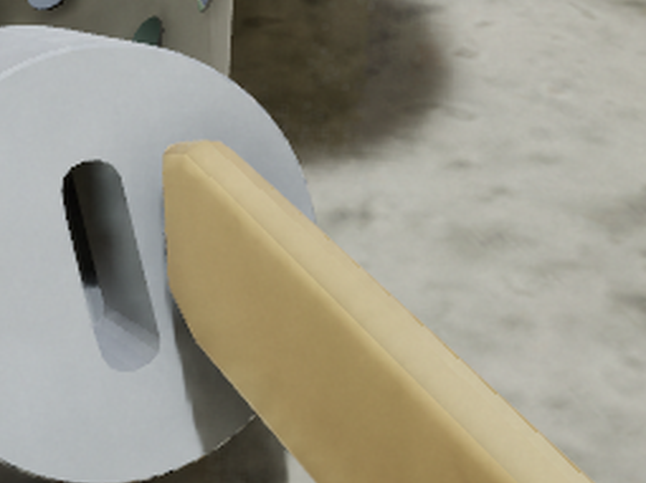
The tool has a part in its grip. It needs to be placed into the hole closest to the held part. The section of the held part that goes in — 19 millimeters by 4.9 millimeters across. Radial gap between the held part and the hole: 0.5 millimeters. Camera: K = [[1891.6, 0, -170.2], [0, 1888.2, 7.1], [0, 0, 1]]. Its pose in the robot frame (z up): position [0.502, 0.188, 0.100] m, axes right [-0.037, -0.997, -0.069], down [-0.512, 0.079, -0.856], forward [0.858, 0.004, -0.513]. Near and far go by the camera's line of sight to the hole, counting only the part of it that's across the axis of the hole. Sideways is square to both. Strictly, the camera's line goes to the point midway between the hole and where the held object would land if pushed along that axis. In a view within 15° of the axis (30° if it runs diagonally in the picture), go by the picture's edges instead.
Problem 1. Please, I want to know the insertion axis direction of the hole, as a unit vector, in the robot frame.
[0.87, 0.17, -0.46]

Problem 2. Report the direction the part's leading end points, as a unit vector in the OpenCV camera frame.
[-0.10, -0.21, 0.97]

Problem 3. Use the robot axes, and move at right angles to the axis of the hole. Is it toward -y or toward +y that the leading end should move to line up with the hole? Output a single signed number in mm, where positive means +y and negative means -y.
6.5

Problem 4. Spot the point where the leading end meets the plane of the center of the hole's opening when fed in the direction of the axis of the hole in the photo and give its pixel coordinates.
x=176, y=212

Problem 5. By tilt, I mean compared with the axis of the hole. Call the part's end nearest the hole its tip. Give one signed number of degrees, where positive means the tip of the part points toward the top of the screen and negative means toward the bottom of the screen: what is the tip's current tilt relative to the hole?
10

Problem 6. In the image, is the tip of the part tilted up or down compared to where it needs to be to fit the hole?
up

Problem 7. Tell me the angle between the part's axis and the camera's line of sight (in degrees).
25

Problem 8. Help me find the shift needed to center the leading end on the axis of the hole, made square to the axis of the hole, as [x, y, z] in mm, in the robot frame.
[-3.0, 6.5, -3.2]

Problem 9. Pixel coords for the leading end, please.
x=184, y=215

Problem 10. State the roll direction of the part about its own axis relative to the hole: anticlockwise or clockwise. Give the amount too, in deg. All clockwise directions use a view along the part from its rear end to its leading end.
8 deg clockwise

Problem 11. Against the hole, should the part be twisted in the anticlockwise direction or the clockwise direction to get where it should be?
anticlockwise

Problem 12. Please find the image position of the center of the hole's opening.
x=110, y=266

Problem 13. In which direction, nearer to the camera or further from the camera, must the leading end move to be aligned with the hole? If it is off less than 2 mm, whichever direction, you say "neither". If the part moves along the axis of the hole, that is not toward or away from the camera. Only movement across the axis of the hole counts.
Nearer

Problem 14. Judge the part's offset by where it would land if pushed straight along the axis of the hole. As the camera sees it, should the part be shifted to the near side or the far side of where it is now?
the near side
